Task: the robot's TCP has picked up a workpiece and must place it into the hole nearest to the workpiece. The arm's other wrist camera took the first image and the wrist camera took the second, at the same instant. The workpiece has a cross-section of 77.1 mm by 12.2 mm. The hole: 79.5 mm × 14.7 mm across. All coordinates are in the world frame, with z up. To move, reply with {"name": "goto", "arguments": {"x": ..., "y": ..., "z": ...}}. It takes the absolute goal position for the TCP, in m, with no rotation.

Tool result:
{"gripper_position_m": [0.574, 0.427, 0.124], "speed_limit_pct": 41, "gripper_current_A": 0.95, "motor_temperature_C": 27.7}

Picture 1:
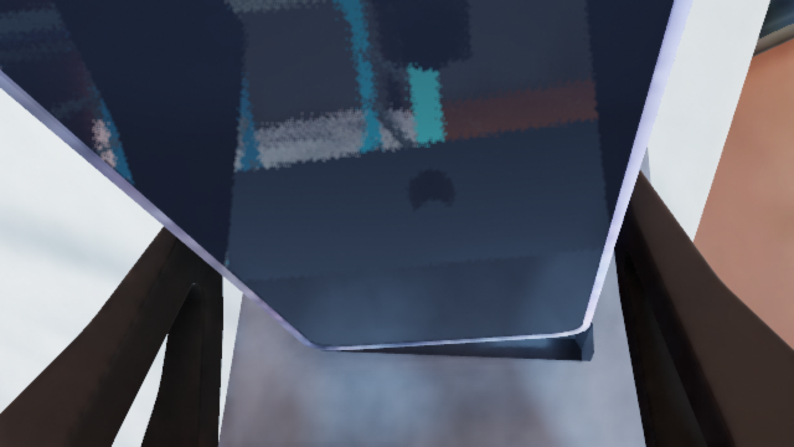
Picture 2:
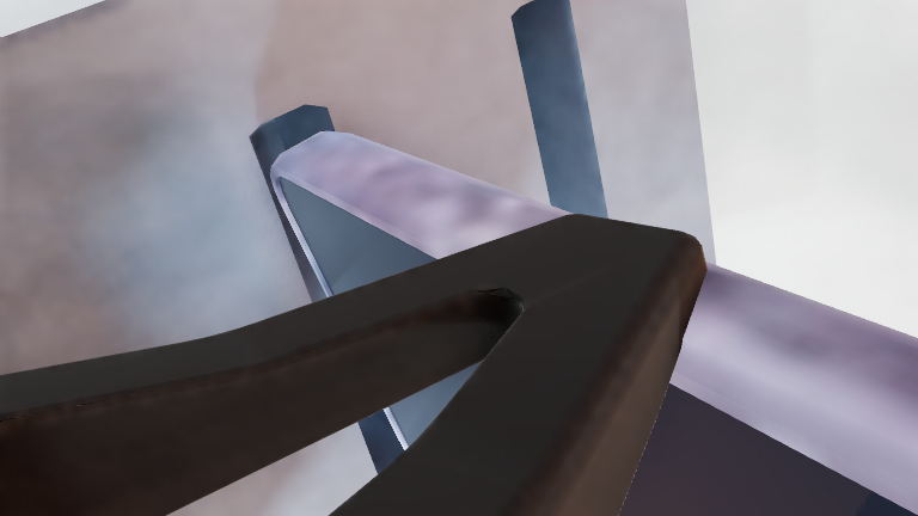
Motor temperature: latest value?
27.7 C

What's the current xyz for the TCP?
[0.574, 0.427, 0.124]
